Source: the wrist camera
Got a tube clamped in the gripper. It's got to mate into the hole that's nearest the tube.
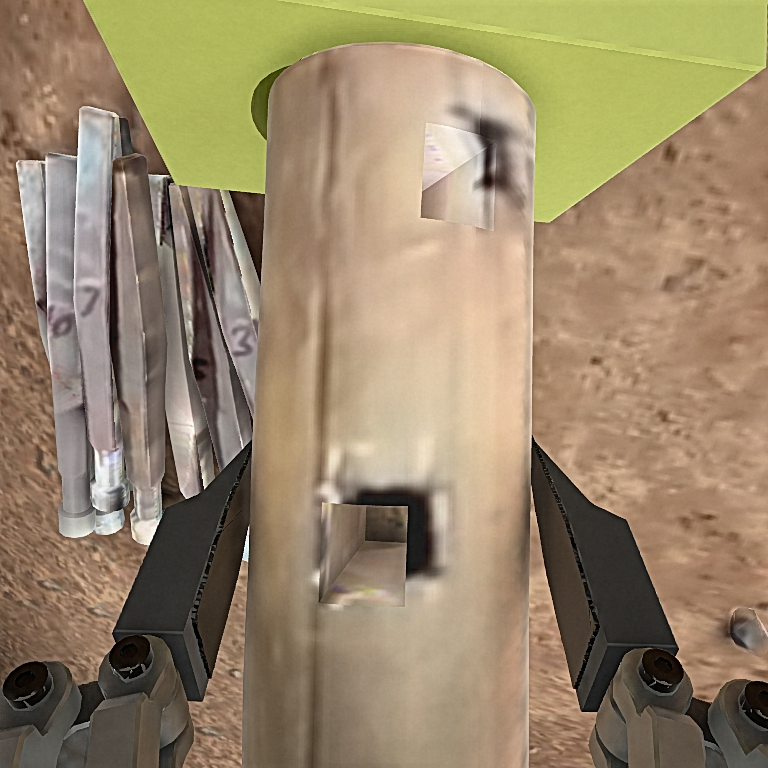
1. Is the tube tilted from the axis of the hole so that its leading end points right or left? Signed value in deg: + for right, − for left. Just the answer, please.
-1

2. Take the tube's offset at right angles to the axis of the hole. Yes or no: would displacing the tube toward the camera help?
No

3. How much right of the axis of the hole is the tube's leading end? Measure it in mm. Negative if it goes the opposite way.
6.8

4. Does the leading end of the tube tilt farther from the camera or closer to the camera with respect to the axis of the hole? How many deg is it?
0 deg
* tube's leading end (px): (397, 116)
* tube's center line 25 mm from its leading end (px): (393, 218)
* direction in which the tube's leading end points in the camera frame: [0.03, -1.00, 0.05]
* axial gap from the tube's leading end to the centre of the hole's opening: 2.7 mm
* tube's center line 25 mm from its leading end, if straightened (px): (391, 218)
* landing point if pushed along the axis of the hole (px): (397, 105)
